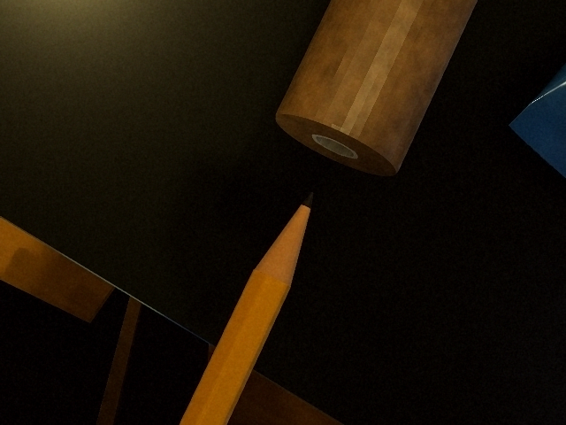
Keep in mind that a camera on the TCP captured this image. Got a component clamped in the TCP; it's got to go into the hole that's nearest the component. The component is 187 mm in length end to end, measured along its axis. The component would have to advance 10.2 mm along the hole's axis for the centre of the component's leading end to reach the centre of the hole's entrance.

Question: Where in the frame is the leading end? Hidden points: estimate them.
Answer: [312, 192]
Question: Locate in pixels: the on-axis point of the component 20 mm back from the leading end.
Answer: [264, 293]
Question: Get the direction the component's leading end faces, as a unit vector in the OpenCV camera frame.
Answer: [0.43, -0.89, 0.16]
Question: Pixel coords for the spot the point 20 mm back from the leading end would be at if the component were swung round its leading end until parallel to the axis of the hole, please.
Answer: [264, 293]
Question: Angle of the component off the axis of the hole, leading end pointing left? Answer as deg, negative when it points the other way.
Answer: 0
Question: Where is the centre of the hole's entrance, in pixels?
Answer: [334, 146]
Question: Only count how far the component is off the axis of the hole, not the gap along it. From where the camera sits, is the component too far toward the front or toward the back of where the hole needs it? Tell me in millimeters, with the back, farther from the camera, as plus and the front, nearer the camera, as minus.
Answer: -4 mm
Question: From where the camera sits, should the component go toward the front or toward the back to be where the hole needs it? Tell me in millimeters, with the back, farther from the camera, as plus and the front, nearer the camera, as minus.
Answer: +4 mm
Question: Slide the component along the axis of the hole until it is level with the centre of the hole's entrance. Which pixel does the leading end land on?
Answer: [336, 142]
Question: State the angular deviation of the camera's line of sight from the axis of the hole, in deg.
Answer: 78 deg
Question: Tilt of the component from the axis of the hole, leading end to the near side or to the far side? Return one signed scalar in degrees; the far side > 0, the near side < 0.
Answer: 5
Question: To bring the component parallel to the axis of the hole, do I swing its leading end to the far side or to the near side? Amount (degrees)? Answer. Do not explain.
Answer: Near side, 5 deg
